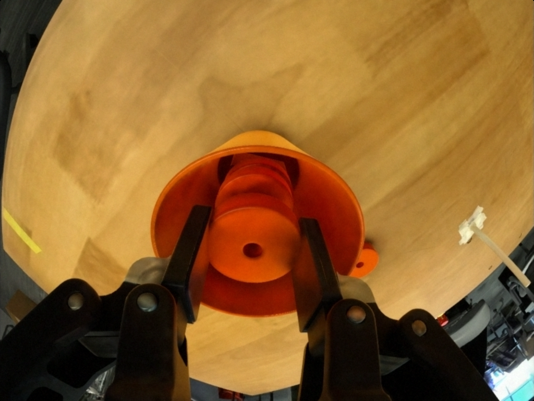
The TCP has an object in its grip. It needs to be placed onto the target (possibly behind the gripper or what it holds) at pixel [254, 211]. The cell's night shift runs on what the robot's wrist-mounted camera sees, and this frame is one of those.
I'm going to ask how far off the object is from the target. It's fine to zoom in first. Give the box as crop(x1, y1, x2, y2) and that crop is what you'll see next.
crop(160, 150, 310, 300)
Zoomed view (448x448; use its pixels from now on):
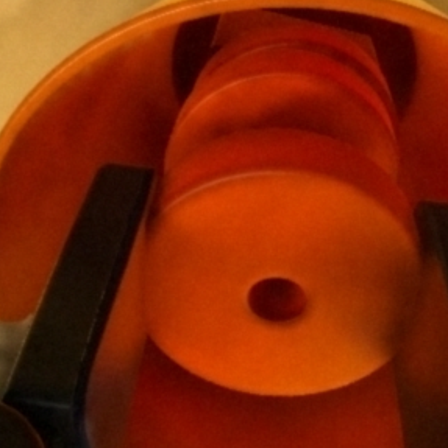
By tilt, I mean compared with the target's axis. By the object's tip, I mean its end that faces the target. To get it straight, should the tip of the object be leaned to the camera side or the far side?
Lean it 1.7° to the far side.
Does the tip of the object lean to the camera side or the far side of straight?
It leans to the camera side, by 1.7°.
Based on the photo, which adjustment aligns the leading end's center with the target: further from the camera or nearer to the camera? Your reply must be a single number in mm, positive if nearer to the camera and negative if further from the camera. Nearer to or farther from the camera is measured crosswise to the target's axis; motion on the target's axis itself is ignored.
0
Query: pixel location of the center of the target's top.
(281, 183)
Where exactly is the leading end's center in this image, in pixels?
(278, 249)
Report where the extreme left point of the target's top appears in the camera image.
(161, 177)
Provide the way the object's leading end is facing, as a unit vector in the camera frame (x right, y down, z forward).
[-0.02, -0.49, 0.87]
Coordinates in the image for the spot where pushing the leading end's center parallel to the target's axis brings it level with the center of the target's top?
(281, 182)
